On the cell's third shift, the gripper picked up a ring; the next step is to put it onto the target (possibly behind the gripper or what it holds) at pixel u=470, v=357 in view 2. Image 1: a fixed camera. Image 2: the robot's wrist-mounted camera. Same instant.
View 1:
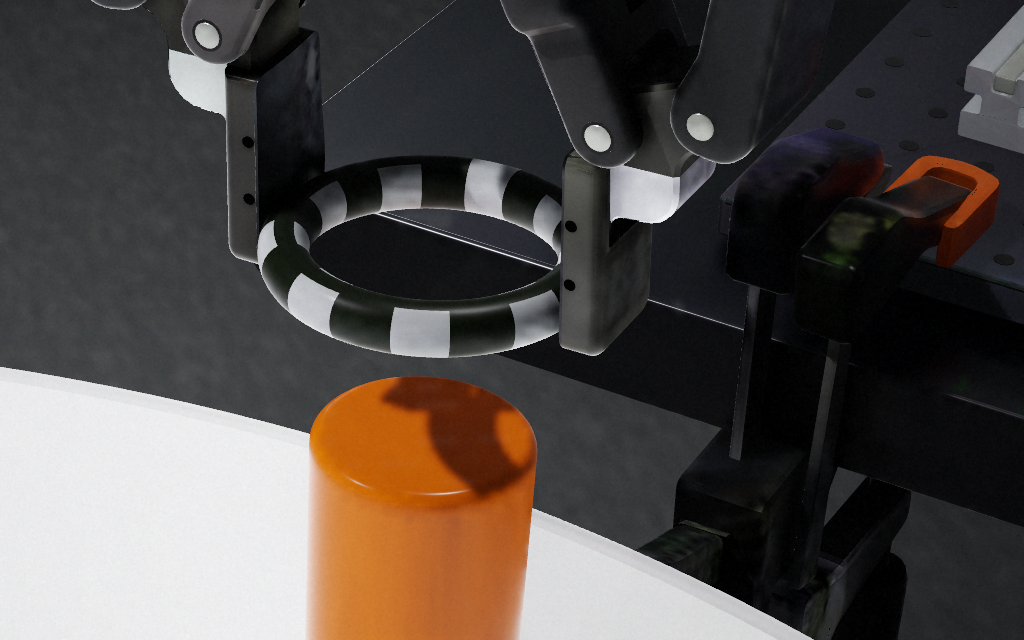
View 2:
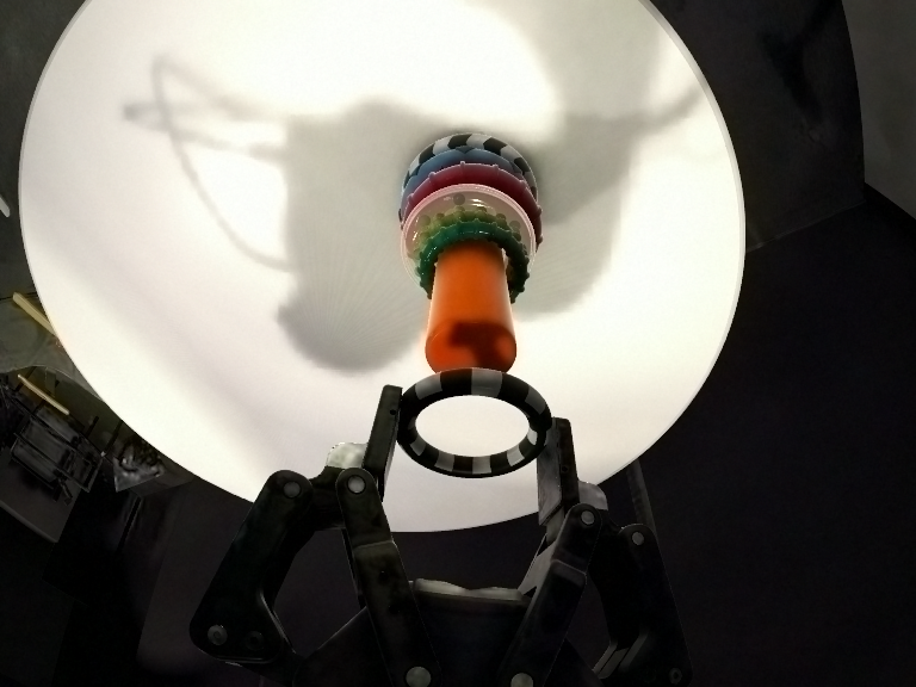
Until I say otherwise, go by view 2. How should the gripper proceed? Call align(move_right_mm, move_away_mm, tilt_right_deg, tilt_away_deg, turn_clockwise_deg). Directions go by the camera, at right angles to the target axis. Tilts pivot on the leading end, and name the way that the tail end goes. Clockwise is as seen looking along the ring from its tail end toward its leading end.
align(-0.5, -1.9, 1, 1, 0)
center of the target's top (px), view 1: (423, 430)
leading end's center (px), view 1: (432, 277)
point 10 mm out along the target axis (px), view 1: (426, 382)
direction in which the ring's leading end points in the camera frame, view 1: [-0.04, 0.86, 0.50]
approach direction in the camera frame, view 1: [-0.06, 0.85, 0.53]
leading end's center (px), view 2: (472, 419)
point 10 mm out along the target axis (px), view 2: (470, 373)
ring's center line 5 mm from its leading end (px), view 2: (472, 430)
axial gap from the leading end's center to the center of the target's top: 32.8 mm
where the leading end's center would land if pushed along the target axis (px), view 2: (472, 360)
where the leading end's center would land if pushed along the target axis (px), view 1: (423, 436)

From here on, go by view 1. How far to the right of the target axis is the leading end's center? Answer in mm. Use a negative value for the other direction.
+0.1
